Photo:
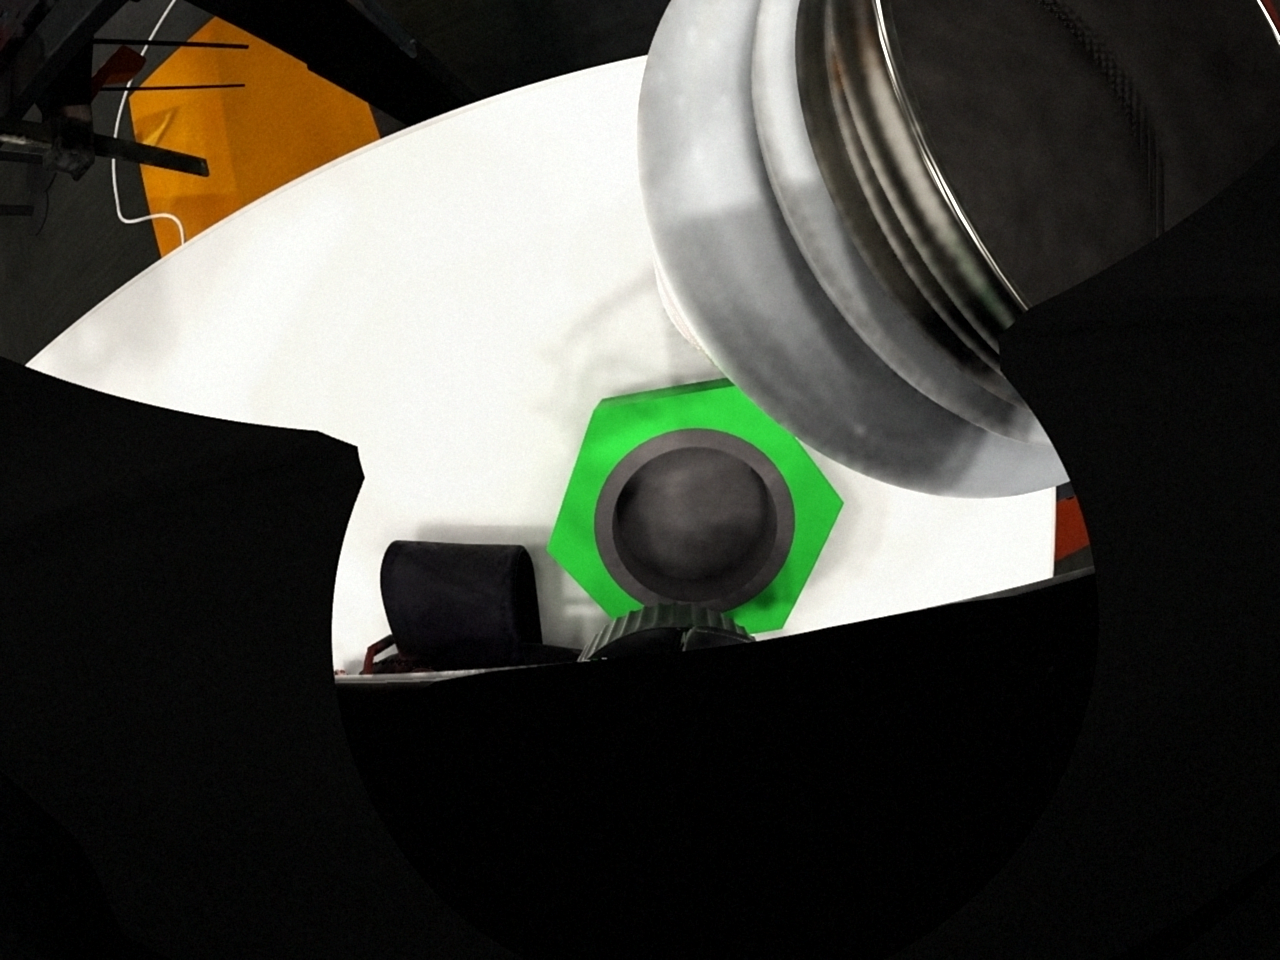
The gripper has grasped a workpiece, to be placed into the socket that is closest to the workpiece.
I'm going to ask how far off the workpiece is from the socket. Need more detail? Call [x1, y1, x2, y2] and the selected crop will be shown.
[270, 270, 820, 820]
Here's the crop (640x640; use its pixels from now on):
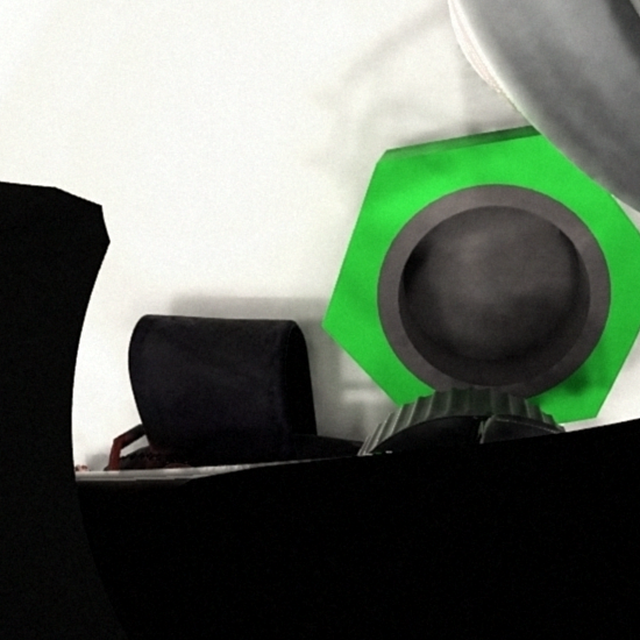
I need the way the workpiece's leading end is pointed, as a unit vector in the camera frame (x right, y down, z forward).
[0.06, -0.12, 0.99]
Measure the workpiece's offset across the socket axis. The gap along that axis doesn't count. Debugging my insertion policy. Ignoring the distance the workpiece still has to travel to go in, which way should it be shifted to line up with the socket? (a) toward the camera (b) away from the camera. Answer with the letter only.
a
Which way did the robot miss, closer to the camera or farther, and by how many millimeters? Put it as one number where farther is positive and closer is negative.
+33 mm
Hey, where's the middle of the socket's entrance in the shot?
[494, 300]
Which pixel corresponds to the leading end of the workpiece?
[469, 496]
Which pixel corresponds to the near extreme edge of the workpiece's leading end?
[462, 385]
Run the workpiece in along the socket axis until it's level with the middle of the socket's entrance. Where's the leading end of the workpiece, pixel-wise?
[468, 383]
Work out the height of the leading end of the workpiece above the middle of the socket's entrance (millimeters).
72
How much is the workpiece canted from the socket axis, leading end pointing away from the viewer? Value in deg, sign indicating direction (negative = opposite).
9.0
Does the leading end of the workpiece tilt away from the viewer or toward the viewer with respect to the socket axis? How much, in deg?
9.0° away
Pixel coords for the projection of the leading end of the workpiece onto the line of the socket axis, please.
[506, 395]
